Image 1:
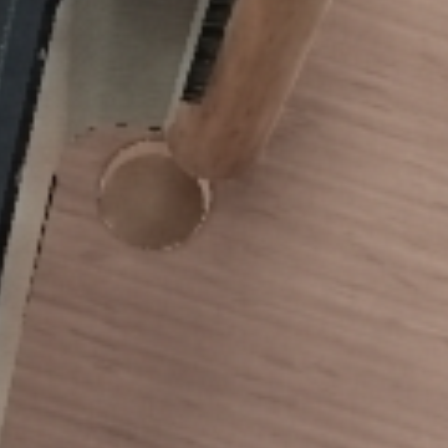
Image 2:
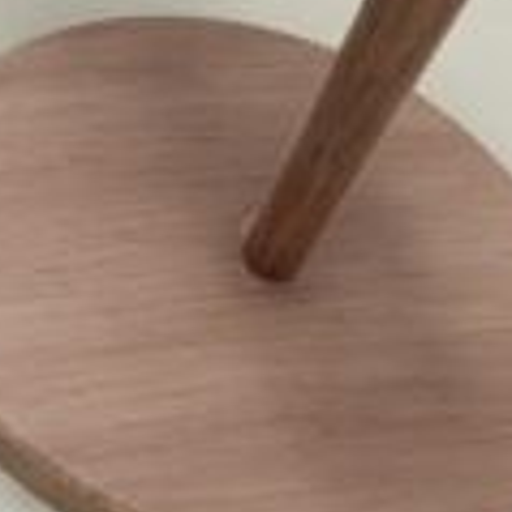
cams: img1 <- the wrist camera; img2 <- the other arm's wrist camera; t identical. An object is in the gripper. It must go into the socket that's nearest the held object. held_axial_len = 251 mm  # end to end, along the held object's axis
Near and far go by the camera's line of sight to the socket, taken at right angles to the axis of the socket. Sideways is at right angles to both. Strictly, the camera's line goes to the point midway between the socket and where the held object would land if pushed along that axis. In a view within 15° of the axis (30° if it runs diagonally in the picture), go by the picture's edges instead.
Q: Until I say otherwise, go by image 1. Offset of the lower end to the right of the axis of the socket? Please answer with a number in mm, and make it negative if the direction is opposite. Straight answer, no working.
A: 6.6
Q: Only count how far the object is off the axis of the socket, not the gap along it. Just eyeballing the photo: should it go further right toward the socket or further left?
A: It should go further left.
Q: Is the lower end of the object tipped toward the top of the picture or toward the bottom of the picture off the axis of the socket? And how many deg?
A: Down, 4 degrees
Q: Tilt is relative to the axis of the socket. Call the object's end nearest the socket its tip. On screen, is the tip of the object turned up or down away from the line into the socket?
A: down
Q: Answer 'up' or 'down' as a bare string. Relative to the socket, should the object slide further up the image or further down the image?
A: down
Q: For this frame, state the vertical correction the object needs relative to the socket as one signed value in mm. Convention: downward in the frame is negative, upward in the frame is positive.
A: -7.0 mm
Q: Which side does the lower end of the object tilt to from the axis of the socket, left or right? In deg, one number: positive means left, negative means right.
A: 1
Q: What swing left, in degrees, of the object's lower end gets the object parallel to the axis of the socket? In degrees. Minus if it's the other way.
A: -1
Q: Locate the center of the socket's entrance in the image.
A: [155, 193]
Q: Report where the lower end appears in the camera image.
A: [215, 132]
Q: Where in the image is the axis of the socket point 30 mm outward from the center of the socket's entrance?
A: [165, 147]
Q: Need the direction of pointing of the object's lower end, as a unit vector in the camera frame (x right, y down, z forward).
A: [-0.17, 0.36, 0.92]
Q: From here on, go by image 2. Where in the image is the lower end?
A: [270, 259]
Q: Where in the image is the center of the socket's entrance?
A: [272, 229]
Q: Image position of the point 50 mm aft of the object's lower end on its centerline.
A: [364, 88]
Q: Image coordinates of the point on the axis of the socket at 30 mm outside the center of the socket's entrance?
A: [317, 125]
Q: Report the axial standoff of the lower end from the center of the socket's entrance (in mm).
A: 1.5 mm
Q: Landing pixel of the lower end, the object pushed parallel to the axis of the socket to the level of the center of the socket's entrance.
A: [268, 264]
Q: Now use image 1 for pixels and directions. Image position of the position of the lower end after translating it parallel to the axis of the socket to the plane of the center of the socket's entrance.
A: [214, 134]
